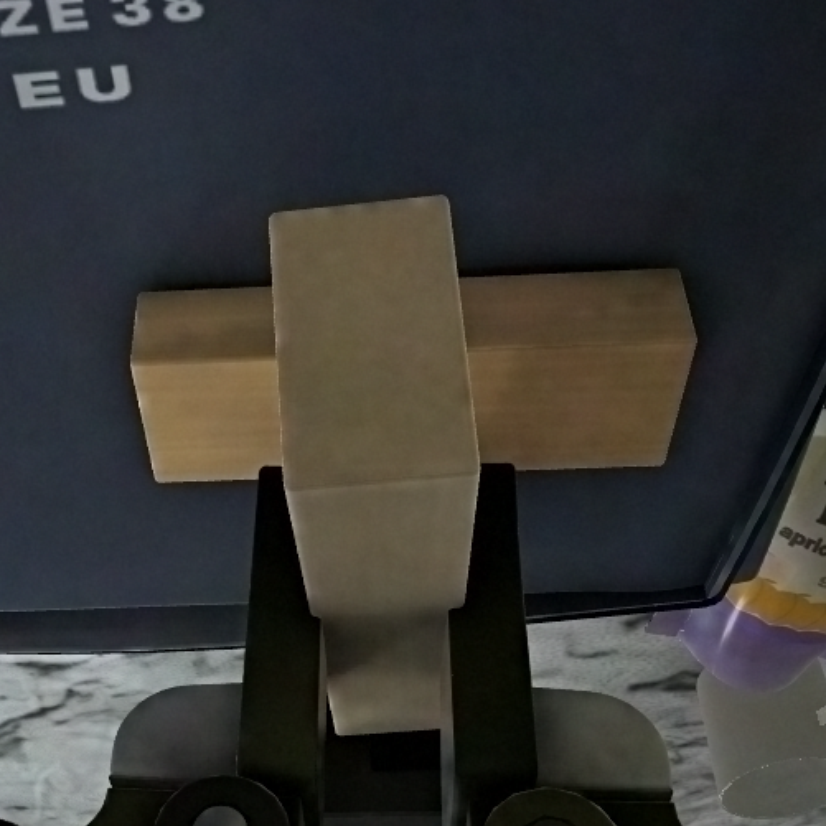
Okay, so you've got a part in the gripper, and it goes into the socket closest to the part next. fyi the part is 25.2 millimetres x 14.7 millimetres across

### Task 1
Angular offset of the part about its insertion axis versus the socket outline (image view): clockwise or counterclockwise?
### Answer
counterclockwise
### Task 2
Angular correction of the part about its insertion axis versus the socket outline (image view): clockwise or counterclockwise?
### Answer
clockwise
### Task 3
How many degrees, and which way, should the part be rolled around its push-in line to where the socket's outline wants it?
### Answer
3° clockwise.
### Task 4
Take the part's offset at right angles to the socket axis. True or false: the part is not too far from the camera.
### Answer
False
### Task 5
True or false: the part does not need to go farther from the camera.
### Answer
True
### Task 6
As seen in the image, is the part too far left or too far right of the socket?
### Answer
Too far left
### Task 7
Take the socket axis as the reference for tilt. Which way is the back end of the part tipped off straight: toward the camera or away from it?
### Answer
The back end is tipped toward the camera.
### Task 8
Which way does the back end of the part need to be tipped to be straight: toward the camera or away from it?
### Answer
The back end needs to be tipped away from the camera.
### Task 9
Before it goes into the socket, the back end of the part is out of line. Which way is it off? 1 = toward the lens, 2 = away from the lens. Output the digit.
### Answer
1
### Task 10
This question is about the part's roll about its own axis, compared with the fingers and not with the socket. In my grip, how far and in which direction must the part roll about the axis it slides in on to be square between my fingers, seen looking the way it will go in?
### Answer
5° clockwise
